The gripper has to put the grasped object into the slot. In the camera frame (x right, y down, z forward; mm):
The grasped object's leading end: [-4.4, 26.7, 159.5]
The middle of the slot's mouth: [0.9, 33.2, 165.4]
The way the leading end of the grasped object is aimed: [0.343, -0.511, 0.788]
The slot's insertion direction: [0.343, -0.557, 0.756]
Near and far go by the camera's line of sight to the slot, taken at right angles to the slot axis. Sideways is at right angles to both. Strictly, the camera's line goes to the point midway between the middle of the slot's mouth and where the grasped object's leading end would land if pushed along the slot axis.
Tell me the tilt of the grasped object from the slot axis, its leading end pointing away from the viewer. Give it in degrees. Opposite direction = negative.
3
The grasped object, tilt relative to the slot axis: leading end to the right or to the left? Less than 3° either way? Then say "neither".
neither
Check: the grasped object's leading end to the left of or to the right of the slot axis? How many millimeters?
7.2 mm left
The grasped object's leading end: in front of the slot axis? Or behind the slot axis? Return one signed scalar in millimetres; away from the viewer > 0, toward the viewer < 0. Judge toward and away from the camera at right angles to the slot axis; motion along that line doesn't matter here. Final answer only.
-6.8
